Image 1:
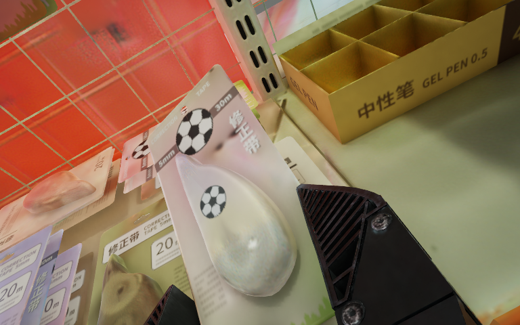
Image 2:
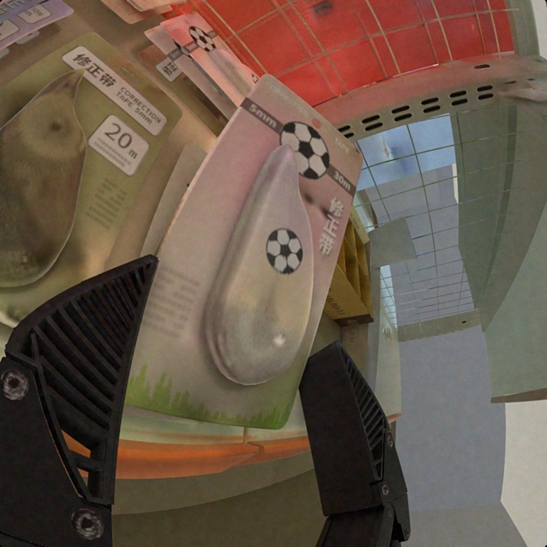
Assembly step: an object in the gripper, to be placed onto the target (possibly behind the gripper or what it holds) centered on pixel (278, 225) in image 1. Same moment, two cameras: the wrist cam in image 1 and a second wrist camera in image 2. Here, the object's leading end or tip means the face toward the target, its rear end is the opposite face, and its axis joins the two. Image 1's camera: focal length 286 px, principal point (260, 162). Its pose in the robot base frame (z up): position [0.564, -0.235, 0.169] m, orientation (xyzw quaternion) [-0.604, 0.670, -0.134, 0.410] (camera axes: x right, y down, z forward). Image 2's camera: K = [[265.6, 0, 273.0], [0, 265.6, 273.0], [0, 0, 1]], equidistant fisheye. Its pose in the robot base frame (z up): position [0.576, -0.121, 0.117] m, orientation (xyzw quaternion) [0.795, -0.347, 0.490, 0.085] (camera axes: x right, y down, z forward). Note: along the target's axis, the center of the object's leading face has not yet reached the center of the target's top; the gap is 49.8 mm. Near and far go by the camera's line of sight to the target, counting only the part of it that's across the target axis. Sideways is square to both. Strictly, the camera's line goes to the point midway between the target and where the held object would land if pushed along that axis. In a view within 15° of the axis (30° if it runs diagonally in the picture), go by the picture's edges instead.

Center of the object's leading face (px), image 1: (222, 190)
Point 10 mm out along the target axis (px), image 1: (272, 216)
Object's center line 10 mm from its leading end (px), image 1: (210, 186)
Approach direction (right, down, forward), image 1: [0.39, 0.68, 0.63]
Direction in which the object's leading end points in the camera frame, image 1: [0.52, 0.30, 0.80]
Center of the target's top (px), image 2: (214, 274)
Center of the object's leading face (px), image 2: (273, 232)
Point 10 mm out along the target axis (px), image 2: (227, 271)
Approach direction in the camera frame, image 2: [-0.84, 0.20, 0.51]
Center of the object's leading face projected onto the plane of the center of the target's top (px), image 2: (194, 259)
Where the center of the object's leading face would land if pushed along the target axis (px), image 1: (256, 235)

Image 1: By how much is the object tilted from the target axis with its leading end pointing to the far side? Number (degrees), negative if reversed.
15

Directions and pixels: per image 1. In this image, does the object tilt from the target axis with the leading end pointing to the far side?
Yes

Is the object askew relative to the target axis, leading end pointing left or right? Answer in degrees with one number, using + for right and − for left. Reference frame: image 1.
20

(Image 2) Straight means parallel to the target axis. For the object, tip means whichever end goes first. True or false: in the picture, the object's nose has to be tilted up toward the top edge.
False

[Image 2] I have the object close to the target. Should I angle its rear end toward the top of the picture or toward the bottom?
Top

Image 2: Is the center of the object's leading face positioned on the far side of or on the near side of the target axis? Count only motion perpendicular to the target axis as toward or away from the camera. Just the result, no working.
Near side

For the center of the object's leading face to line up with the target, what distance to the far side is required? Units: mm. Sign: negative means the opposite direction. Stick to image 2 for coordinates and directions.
11.8

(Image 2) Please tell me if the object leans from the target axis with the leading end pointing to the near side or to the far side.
Far side

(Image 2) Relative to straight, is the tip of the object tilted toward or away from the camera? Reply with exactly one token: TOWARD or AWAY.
AWAY
